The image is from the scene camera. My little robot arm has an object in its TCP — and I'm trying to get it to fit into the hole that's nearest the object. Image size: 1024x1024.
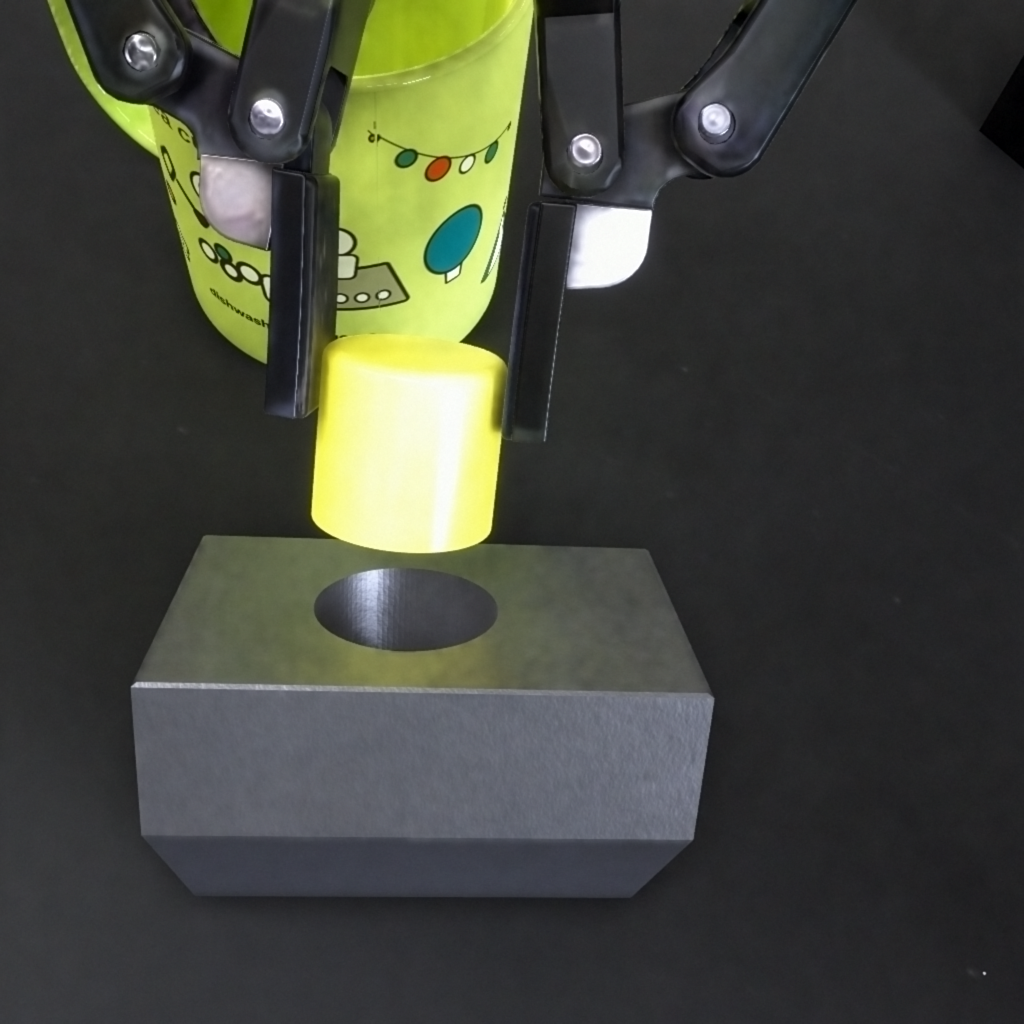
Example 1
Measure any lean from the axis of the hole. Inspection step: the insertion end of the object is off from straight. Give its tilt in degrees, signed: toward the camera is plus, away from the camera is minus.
2°
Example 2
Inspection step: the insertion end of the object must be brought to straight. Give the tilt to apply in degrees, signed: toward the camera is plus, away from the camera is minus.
-2°
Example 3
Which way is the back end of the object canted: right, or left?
It's canted right.
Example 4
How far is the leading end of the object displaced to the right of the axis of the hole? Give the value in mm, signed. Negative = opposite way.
-1.3
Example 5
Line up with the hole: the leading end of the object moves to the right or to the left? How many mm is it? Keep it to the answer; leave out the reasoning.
1.3 mm right
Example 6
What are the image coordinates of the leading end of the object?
(402, 519)
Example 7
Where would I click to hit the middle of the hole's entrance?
(406, 606)
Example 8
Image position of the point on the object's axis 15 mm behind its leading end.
(409, 435)
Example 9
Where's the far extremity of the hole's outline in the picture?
(407, 568)
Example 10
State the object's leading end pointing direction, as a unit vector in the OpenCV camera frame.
[-0.12, 0.94, 0.33]
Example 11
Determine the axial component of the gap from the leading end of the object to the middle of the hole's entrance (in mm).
16.1
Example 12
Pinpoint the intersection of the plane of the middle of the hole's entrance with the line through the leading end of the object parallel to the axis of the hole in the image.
(399, 603)
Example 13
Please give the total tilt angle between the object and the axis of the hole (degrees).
4
